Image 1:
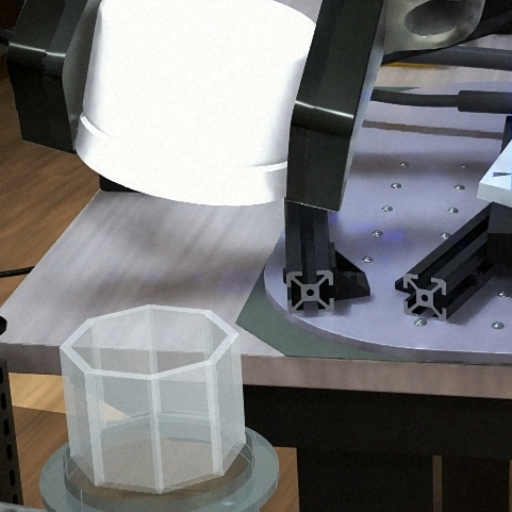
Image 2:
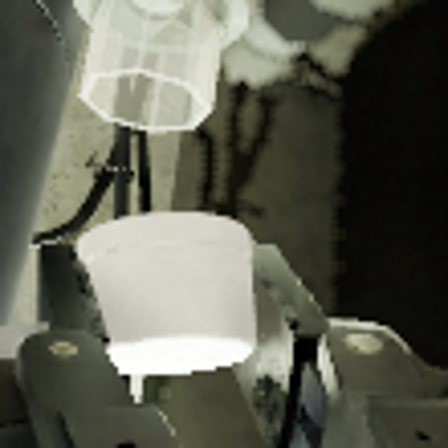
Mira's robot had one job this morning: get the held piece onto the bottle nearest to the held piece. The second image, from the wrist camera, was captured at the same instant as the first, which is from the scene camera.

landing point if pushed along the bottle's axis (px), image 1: (200, 339)
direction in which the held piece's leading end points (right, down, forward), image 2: [-0.01, -0.95, 0.31]
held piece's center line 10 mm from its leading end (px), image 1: (201, 87)
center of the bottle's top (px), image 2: (145, 102)
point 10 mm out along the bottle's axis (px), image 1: (144, 271)
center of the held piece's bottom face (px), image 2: (162, 241)
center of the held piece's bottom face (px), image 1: (189, 161)
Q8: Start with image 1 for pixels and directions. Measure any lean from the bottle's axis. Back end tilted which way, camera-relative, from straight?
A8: Toward the camera.
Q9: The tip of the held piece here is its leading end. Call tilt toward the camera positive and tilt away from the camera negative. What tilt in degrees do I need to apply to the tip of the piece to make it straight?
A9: +2°
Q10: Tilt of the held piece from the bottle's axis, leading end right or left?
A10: left
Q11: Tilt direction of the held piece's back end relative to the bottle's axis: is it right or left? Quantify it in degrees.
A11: 12 degrees right
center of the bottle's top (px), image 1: (149, 340)
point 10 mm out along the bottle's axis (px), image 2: (136, 153)
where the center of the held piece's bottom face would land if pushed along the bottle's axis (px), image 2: (183, 108)
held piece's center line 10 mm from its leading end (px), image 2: (166, 299)
